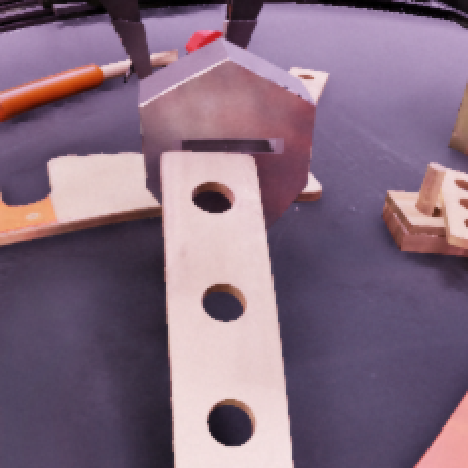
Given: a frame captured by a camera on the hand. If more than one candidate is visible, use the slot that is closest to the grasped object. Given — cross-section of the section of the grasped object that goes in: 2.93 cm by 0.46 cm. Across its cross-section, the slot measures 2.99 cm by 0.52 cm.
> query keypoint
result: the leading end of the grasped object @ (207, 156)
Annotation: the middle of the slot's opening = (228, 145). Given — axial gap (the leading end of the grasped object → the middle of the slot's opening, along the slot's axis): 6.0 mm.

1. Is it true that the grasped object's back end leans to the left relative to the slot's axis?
yes
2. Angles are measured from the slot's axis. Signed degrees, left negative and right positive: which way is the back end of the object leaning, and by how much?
-4°
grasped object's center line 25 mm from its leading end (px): (213, 213)
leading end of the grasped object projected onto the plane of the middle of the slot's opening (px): (205, 148)
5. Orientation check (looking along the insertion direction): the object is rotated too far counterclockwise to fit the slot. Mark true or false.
False
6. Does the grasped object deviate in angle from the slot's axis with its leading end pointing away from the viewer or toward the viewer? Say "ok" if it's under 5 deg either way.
toward
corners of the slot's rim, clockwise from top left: (181, 140), (275, 139), (274, 152), (182, 153)
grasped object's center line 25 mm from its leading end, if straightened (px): (213, 192)
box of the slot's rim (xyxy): [181, 139, 275, 153]
